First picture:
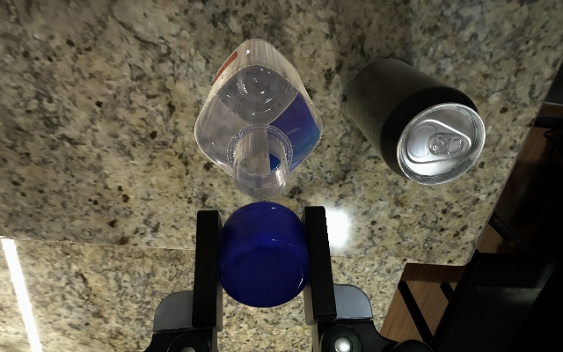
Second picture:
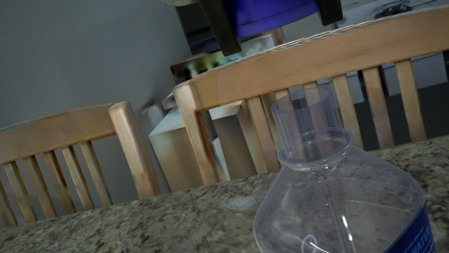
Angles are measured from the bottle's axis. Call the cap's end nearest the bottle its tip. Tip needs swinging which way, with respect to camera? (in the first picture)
Toward the camera.

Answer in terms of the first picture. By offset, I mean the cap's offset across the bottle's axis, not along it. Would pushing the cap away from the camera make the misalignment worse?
Yes

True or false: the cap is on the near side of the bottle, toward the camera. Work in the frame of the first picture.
False

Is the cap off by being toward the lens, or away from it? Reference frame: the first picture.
Away from the lens, 9.4 mm.
